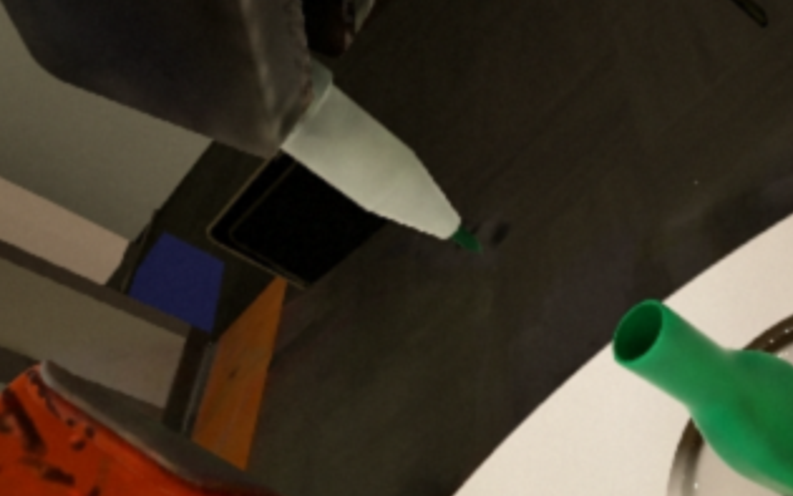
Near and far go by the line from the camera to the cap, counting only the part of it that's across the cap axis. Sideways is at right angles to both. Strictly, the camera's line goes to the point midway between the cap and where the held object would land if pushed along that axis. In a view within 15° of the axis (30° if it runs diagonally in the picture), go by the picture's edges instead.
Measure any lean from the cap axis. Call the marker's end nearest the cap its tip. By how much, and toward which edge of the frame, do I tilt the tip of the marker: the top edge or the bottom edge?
4° toward the top edge
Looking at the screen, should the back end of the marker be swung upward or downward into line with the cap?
downward
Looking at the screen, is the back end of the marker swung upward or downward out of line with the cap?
upward
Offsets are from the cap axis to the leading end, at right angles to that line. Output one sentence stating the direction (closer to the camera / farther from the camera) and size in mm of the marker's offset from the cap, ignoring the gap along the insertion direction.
The marker is 2.0 mm closer to the camera.
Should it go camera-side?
No.
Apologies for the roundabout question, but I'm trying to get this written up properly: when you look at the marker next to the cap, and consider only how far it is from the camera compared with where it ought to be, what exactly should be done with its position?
Move it farther from the camera
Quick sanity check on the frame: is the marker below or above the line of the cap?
Below
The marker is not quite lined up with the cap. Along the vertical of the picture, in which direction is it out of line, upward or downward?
Downward
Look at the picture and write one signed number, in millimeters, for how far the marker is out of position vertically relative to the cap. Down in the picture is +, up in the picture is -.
+2.7 mm
